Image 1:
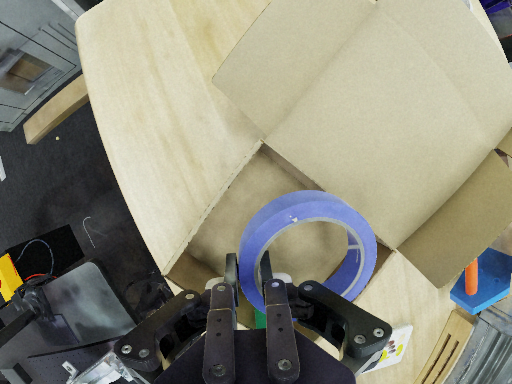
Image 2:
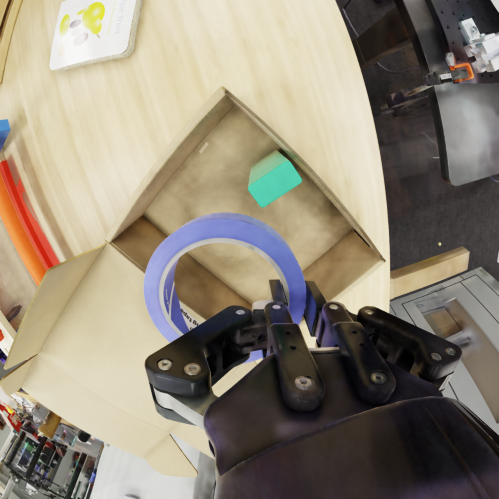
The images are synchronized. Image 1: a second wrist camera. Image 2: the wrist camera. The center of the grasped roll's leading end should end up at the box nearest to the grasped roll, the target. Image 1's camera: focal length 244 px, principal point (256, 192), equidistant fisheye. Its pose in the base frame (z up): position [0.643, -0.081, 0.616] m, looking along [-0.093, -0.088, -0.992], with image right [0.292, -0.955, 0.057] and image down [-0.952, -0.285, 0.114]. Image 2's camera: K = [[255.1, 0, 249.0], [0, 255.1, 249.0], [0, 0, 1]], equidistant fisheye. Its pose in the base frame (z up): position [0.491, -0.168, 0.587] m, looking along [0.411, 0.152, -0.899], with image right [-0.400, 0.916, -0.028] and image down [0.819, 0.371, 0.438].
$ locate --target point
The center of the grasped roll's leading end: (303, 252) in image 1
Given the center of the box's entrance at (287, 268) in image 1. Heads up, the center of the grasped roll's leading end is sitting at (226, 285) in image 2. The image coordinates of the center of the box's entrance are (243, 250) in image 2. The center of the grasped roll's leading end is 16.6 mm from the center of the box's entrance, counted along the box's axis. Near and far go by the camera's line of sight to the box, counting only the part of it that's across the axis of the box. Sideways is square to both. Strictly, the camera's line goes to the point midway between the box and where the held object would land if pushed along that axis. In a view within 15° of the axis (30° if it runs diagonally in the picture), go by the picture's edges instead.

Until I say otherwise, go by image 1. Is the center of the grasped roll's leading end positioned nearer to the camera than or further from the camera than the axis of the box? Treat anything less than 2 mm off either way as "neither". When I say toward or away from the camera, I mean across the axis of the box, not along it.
nearer
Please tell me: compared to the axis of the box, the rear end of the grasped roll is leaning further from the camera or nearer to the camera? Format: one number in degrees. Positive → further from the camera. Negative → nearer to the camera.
7.9
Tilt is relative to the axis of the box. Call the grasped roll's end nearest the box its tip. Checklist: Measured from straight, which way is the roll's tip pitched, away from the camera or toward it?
The tip is pitched 7.9° toward the camera.
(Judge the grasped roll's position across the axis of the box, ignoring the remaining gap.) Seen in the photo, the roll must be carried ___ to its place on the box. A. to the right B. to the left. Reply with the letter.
B
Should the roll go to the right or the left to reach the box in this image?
The left
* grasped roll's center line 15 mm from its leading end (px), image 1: (308, 262)
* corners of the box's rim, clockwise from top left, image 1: (263, 141), (394, 250), (302, 353), (165, 275)
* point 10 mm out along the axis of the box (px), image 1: (289, 273)
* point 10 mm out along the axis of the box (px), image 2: (242, 257)
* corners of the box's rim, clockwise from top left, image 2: (227, 91), (382, 257), (255, 352), (108, 243)
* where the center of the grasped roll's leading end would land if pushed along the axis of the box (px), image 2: (228, 273)
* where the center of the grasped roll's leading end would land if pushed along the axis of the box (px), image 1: (299, 246)
